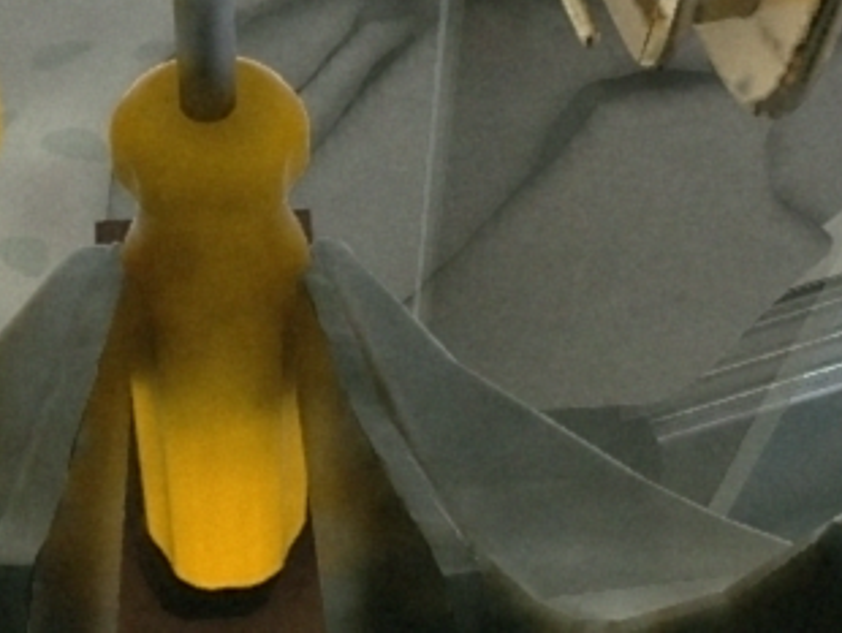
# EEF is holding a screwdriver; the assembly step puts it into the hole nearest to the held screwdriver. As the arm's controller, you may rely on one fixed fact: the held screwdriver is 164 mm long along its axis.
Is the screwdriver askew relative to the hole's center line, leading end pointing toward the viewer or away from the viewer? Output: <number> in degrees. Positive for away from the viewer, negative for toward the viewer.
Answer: -8.9

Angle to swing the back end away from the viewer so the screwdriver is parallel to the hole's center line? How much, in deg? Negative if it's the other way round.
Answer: -8.9
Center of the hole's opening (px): [212, 540]
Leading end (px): [227, 524]
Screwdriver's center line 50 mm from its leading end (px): [214, 240]
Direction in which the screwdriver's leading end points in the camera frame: [-0.01, 0.77, 0.64]
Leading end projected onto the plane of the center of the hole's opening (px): [228, 537]
